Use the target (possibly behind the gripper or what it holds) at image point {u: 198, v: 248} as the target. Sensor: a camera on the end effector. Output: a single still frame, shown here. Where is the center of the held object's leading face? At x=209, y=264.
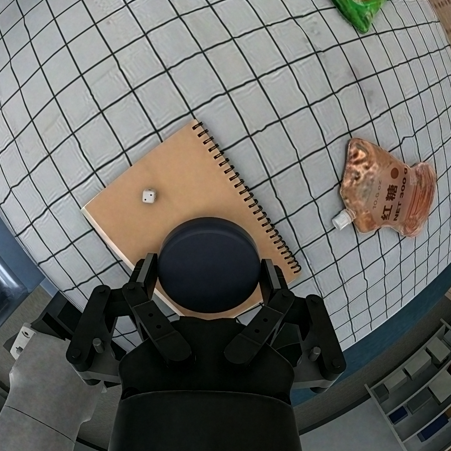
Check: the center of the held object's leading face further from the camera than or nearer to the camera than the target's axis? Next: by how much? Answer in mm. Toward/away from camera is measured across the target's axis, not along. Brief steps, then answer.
Leading end at x=209, y=264, target at x=198, y=248
Gap along the axis ≈ 52.8 mm
Pushed straight on, it lands at x=206, y=237
Its miss has a component of 9.7 px nearer to the camera
Scale that way ≈ 0.89 px/mm
Offset = 9.7 / 0.89 = 10.9 mm
Answer: Nearer, 10.9 mm
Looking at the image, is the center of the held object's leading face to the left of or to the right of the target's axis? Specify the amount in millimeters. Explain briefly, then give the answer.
Leading end at x=209, y=264, target at x=198, y=248
Gap along the axis ≈ 52.8 mm
Pushed straight on, it lands at x=206, y=237
Its miss has a component of 8.2 px to the right
Scale that way ≈ 0.99 px/mm
Offset = 8.2 / 0.99 = 8.3 mm
Answer: Right, 8.3 mm
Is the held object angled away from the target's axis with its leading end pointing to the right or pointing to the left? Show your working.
Leading end at x=209, y=264
10 mm back along its center line: x=208, y=271
If it were straight, that would be at x=209, y=271
The difference has a component of 0.8 px to the left
At about 1.32 px/mm, that's 0.8 / 1.32 = 0.6 mm
Its tail end leans asin(0.6 / 10) = 3° that way, so its leading end points to the right
Answer: Right
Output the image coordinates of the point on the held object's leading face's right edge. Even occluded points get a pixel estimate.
x=259, y=262
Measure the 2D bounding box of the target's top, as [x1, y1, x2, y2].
[79, 114, 305, 335]
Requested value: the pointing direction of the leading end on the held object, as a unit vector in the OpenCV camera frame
[-0.03, -0.27, 0.96]
